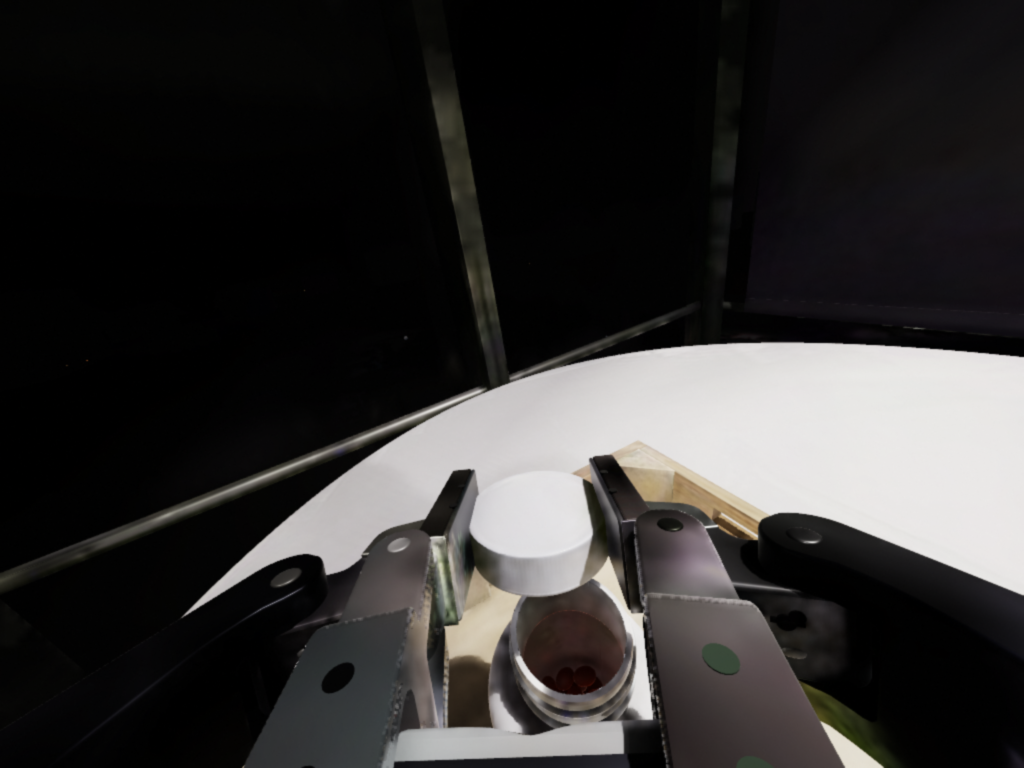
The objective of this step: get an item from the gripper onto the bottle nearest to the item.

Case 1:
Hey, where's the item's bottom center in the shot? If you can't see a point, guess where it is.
(539, 539)
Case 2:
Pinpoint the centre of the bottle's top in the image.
(569, 627)
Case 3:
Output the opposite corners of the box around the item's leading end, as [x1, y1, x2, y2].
[472, 499, 610, 597]
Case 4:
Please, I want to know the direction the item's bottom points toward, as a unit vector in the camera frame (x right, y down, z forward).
[0.13, 0.96, 0.24]
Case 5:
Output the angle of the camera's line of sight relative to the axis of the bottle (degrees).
30 degrees
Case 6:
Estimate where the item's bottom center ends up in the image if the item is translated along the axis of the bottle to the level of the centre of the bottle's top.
(547, 590)
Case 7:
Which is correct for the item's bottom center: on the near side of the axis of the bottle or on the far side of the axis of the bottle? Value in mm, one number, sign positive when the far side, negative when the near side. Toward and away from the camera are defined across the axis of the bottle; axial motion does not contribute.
11.6
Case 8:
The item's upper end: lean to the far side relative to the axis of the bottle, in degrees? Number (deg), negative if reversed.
10
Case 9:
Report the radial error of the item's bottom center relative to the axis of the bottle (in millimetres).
12.7 mm
